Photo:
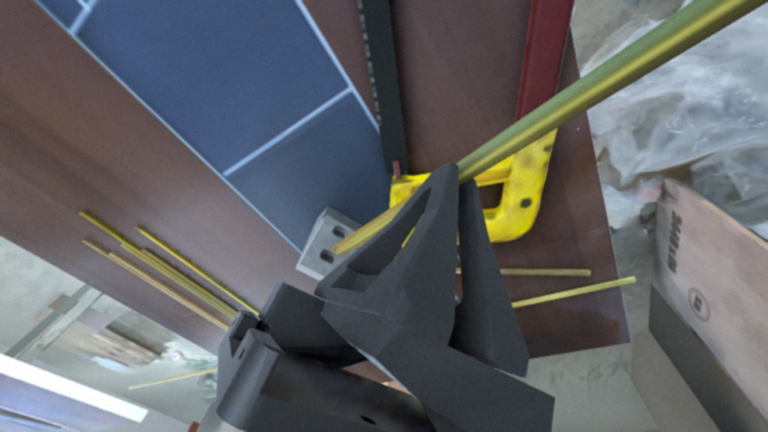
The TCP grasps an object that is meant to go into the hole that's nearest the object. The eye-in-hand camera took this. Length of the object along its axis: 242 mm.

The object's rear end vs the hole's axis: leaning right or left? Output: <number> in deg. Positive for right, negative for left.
8
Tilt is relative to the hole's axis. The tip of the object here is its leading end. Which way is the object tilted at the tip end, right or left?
Left
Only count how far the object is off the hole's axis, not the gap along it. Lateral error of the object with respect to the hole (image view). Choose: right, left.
Left
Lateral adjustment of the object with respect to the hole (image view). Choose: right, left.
Right
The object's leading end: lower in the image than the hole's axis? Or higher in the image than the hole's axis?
Lower
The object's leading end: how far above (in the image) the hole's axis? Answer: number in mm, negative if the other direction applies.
-4.2
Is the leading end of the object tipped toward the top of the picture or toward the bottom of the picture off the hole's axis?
Down
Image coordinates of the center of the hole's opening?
(328, 256)
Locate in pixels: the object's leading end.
(337, 251)
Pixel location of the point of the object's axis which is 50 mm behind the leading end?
(370, 230)
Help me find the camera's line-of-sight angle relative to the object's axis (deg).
31°
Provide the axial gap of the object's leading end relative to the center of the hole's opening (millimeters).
33.2 mm
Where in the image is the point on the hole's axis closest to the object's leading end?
(340, 247)
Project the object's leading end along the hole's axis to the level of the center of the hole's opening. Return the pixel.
(325, 260)
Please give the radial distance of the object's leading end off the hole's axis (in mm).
4.9 mm
